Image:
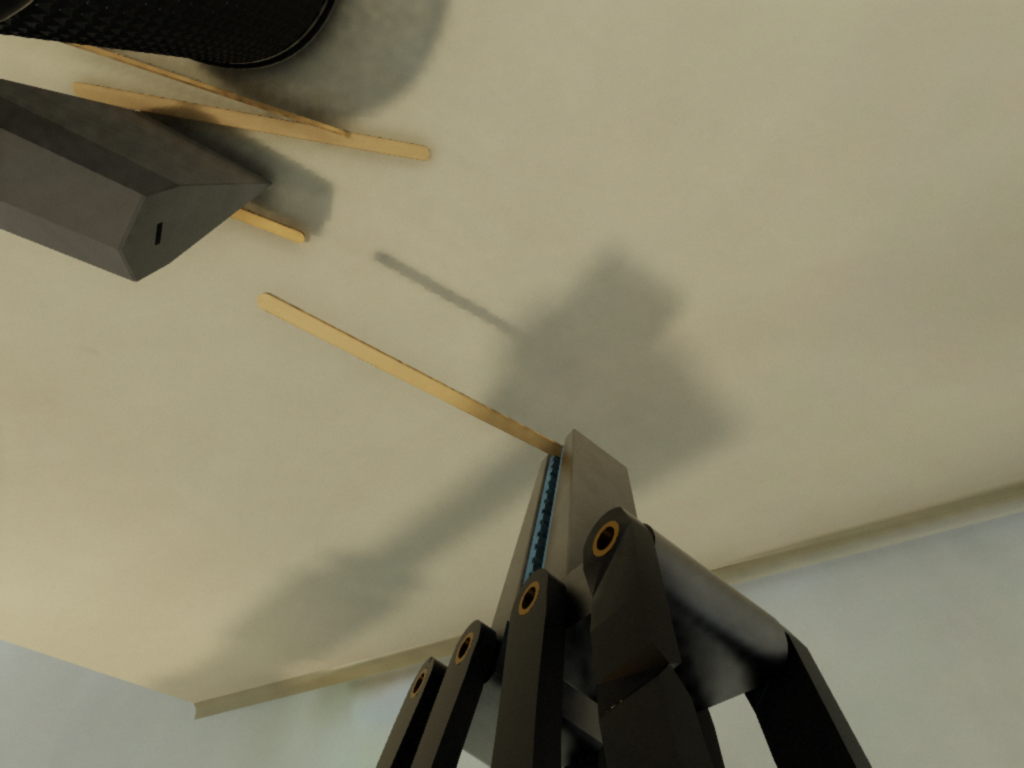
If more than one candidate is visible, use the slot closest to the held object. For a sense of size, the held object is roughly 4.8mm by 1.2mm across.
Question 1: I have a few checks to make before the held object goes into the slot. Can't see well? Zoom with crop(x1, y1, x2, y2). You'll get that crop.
crop(140, 170, 490, 520)
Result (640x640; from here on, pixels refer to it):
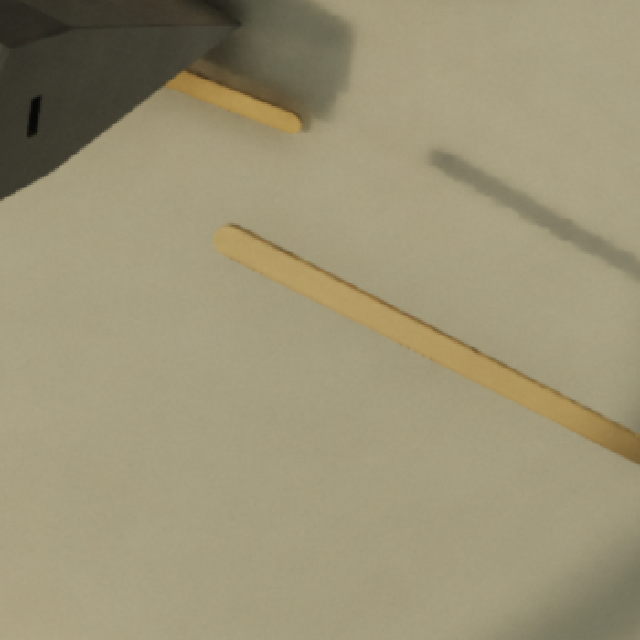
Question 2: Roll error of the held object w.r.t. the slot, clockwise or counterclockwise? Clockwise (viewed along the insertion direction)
Clockwise
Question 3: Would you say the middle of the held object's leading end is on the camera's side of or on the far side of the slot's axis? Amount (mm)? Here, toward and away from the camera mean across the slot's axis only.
Far side, 3.5 mm
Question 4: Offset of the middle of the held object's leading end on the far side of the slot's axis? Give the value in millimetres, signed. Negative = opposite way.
3.5
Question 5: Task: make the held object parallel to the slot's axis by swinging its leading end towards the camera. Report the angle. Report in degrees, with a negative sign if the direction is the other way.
4
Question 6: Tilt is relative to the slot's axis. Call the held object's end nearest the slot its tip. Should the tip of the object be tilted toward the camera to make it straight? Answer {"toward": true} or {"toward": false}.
{"toward": true}
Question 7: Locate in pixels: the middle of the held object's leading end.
[216, 232]
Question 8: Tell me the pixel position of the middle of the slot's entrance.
[34, 116]
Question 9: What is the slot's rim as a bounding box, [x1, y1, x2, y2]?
[26, 94, 41, 138]
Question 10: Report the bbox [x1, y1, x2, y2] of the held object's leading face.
[209, 218, 224, 247]
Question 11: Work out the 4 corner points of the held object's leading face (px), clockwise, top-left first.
[220, 220], [224, 218], [213, 245], [209, 247]
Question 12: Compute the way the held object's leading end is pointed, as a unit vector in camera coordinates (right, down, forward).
[-0.83, -0.46, -0.32]
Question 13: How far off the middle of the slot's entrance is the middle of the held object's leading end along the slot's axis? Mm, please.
22.1 mm
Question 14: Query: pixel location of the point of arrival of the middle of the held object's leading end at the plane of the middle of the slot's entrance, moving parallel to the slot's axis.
[32, 154]
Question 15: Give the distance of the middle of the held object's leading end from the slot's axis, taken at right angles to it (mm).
5.7 mm
